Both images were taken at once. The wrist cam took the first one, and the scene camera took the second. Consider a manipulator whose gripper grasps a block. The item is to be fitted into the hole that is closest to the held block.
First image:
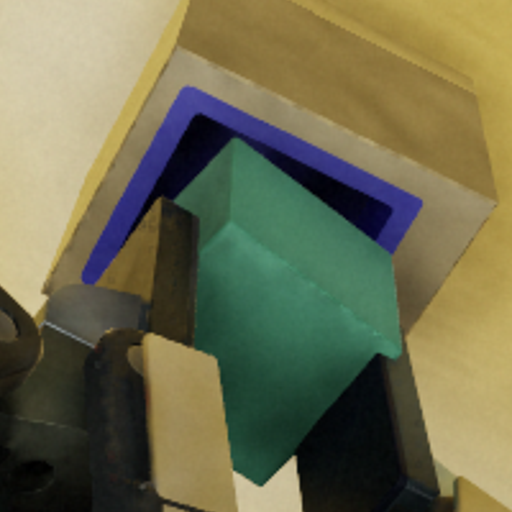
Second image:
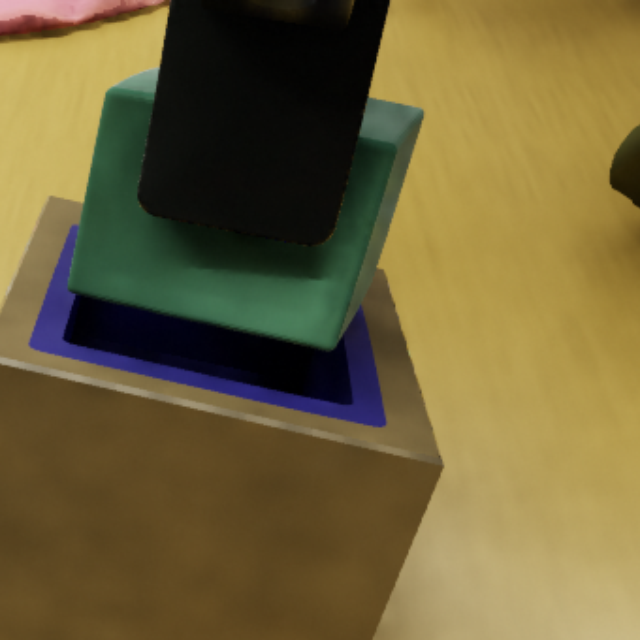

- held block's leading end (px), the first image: [251, 262]
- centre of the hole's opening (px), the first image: [249, 243]
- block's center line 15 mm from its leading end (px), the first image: [251, 317]
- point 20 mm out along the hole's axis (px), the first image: [239, 317]
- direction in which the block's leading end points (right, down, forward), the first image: [-0.05, -0.35, 0.93]
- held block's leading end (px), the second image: [226, 291]
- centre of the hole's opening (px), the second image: [211, 312]
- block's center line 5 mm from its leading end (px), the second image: [234, 255]
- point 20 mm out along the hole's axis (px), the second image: [251, 167]
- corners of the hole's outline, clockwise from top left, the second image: [93, 235], [334, 288], [357, 409], [61, 341]
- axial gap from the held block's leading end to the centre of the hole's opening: 3.0 mm
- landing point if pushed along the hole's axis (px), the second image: [220, 311]
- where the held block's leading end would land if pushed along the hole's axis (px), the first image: [252, 251]
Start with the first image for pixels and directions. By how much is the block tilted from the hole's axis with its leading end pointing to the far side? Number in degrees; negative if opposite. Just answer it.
1
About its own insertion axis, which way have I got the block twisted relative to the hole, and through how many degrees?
Clockwise, through 14 degrees.
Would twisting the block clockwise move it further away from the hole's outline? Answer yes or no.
Yes
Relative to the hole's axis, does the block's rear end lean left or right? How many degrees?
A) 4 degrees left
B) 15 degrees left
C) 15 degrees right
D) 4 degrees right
D
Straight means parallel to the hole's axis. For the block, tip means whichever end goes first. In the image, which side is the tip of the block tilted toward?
Left
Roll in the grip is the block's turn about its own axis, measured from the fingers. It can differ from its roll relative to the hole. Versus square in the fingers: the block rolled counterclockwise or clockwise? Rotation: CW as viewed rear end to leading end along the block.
clockwise
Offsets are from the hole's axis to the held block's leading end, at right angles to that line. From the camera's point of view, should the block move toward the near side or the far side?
Toward the near side.
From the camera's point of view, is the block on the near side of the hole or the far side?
The far side.
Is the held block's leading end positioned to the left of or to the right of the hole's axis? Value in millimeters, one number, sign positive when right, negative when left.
0.6
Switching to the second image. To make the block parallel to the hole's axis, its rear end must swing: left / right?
right
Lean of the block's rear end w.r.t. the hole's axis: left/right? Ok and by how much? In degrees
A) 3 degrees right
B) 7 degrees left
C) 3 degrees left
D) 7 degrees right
C
